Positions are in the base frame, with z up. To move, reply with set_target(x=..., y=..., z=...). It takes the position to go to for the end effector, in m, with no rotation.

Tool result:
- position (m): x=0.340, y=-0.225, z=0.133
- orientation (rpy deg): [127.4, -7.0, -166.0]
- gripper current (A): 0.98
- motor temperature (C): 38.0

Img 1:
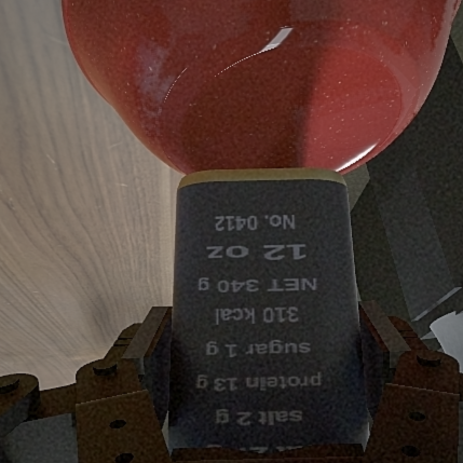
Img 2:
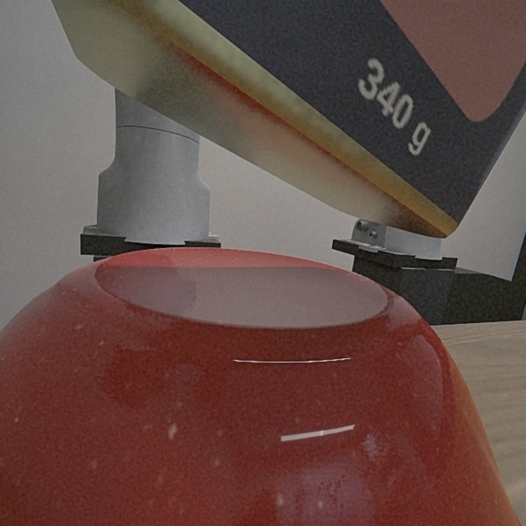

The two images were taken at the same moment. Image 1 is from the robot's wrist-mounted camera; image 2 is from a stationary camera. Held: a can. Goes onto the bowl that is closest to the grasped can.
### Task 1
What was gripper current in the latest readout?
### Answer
0.98 A
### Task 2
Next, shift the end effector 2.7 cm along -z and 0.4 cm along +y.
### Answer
set_target(x=0.340, y=-0.221, z=0.106)
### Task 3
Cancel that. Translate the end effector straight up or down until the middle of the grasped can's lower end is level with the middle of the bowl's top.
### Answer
set_target(x=0.340, y=-0.225, z=0.103)
